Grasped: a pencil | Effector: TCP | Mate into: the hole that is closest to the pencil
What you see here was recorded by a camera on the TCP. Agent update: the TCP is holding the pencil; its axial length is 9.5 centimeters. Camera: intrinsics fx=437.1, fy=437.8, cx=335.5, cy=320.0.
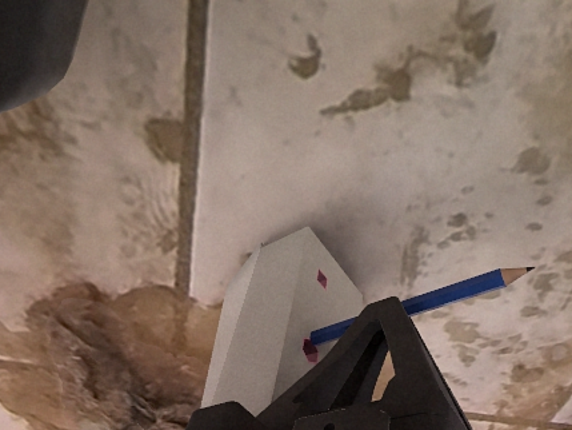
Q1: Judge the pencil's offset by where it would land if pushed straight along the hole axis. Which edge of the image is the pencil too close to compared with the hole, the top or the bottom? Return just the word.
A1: top

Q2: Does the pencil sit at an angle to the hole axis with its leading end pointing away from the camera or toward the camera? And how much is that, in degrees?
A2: Away, 1°
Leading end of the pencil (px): [314, 338]
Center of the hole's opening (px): [310, 350]
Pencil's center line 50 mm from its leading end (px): [416, 305]
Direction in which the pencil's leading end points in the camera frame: [-0.84, 0.28, 0.46]
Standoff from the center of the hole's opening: 2 mm
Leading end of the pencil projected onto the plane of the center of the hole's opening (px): [310, 340]
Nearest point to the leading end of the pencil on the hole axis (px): [314, 349]
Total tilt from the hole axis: 1°
